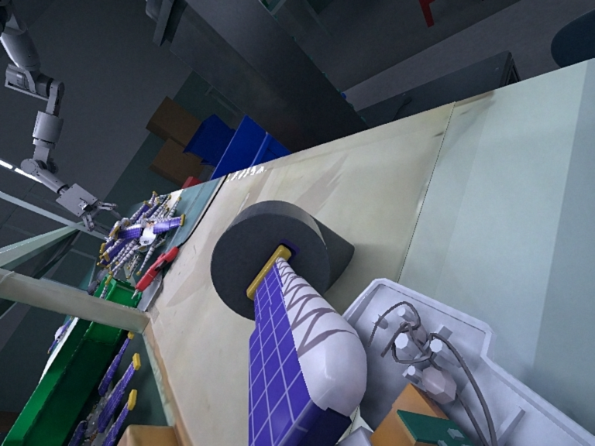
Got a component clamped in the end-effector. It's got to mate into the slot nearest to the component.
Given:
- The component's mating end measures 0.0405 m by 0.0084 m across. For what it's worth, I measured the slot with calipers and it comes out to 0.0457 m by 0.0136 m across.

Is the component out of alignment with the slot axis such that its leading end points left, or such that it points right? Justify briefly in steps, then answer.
Leading end at (267, 270)
50 mm back along its center line: (279, 305)
If it were straight, that would be at (260, 313)
The difference has a component of 17.2 px right
At about 1.96 px/mm, that's 17.2 / 1.96 = 8.8 mm
Its back end leans asin(8.8 / 50) = 10° that way, so its leading end points left
Answer: Left
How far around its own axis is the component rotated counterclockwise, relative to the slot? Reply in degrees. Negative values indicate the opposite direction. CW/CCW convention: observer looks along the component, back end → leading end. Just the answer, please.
-3
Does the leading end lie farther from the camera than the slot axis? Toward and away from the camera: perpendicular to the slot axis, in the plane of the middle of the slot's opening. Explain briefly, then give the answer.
Leading end at (267, 270), slot at (271, 271)
Gap along the axis ≈ 4.0 mm
Pushed straight in, it lands at (268, 267)
Its miss has a component of 3.7 px closer to the camera
Scale that way ≈ 1.3 px/mm
Offset = 3.7 / 1.3 = 2.8 mm
Answer: No
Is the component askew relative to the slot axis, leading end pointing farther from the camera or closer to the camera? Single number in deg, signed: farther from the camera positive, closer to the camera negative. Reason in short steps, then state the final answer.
Leading end at (267, 270)
50 mm back along its center line: (279, 305)
If it were straight, that would be at (260, 313)
The difference has a component of 9.1 px closer to the camera
At about 1.72 px/mm, that's 9.1 / 1.72 = 5.3 mm
Its back end leans asin(5.3 / 50) = 6° that way, so its leading end points farther from the camera
Answer: 6
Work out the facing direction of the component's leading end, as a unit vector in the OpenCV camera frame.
[-0.22, -0.19, 0.96]
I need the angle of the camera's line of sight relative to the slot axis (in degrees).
26°
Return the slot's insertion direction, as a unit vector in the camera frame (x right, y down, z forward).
[-0.03, -0.27, 0.96]
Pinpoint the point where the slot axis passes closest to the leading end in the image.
(270, 274)
